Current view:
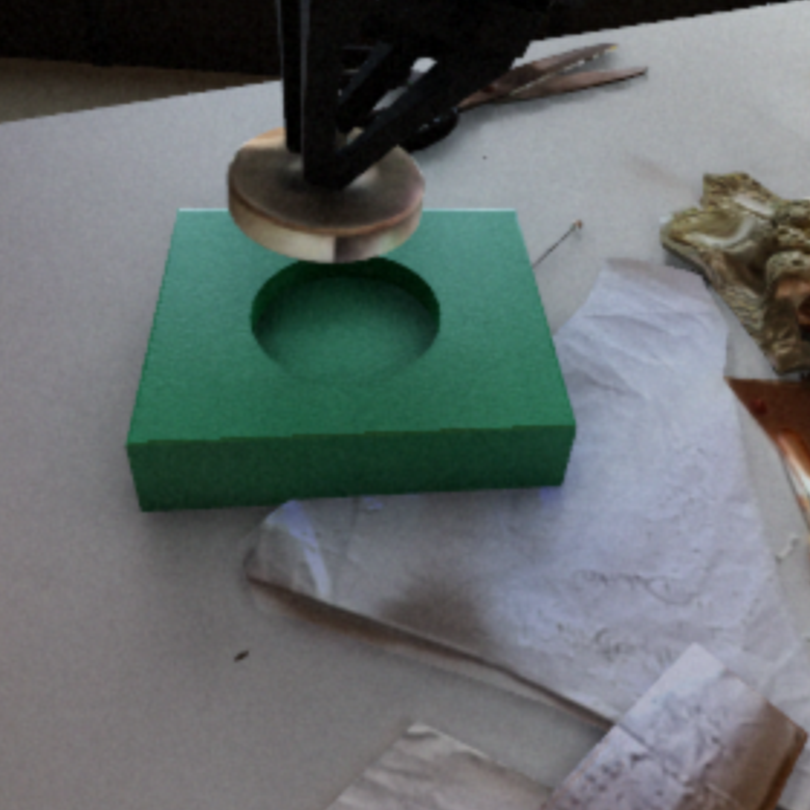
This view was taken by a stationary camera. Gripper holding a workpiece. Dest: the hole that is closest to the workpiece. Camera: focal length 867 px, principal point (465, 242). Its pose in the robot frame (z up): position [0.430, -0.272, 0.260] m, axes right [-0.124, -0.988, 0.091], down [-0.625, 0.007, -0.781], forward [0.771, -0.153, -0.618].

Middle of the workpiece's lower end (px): (326, 203)
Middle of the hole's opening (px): (346, 311)
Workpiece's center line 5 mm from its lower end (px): (326, 192)
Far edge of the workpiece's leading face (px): (326, 152)
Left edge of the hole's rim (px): (250, 313)
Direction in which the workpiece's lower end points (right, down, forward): [-0.15, 0.78, 0.61]
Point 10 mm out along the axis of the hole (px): (347, 292)
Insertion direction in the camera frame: [-0.09, 0.78, 0.62]
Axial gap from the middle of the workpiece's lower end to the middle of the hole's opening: 37.0 mm
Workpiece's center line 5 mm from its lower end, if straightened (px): (326, 192)
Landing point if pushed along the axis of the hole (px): (327, 280)

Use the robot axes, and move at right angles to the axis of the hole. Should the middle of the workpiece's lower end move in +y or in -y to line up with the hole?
-y

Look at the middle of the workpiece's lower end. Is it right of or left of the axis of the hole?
Left

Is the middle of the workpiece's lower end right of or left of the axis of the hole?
Left

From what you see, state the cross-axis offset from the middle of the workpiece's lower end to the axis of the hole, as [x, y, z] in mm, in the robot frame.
[-17.8, -7.3, 0.0]

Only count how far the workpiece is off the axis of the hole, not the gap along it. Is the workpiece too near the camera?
No

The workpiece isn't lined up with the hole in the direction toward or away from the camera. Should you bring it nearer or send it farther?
Nearer

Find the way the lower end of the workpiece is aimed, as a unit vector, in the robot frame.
[0.00, 0.06, -1.00]

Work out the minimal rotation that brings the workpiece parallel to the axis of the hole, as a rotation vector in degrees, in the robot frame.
[-4, 0, 0]
